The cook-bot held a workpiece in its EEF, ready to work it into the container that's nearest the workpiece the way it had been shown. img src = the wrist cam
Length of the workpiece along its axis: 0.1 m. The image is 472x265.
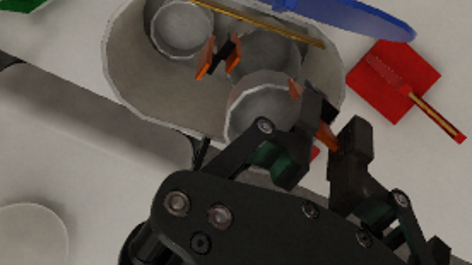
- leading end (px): (266, 109)
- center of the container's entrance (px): (263, 64)
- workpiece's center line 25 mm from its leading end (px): (269, 122)
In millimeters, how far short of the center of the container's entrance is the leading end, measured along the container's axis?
Hard to tell at this size: about 74 to 108 mm. A closer look would help.
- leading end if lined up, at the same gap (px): (275, 107)
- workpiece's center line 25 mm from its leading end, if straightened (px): (270, 128)
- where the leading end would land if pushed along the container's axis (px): (257, 65)
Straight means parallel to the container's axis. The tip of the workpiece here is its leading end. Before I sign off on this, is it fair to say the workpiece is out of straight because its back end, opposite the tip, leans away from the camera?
No
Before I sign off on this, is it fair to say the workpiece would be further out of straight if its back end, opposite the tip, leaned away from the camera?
No
